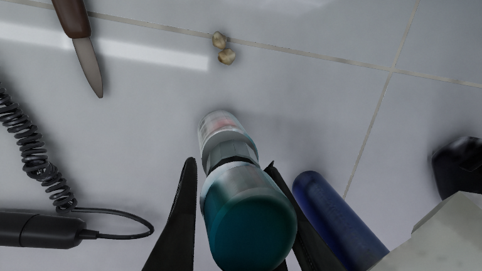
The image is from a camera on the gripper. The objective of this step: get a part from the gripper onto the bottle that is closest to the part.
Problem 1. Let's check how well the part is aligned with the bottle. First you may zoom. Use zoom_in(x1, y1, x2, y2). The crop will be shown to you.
zoom_in(170, 120, 320, 270)
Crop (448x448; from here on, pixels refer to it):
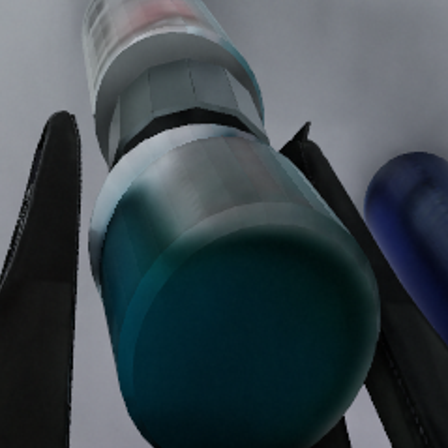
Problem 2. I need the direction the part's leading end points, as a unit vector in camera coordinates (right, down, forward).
[-0.22, -0.30, 0.93]
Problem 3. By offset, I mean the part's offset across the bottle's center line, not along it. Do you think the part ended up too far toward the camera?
No
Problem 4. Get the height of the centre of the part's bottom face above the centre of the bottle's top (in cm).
1.95
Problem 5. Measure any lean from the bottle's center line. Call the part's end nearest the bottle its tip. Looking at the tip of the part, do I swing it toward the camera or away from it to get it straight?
Toward
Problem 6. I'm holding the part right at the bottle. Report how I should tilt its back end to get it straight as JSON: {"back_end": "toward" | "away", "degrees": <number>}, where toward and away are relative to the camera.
{"back_end": "away", "degrees": 2}
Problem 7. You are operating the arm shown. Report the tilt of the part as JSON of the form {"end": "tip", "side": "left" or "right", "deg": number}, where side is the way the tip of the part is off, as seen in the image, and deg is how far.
{"end": "tip", "side": "left", "deg": 6}
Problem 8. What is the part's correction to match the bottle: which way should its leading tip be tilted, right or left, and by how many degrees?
Right, 6 degrees
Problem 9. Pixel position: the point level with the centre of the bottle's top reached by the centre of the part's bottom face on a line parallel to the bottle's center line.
[189, 182]
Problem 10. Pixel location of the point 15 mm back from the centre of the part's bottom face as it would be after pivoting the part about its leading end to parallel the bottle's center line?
[213, 320]
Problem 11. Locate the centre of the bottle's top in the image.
[193, 177]
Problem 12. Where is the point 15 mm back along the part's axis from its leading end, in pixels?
[224, 315]
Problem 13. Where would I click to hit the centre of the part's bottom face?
[201, 249]
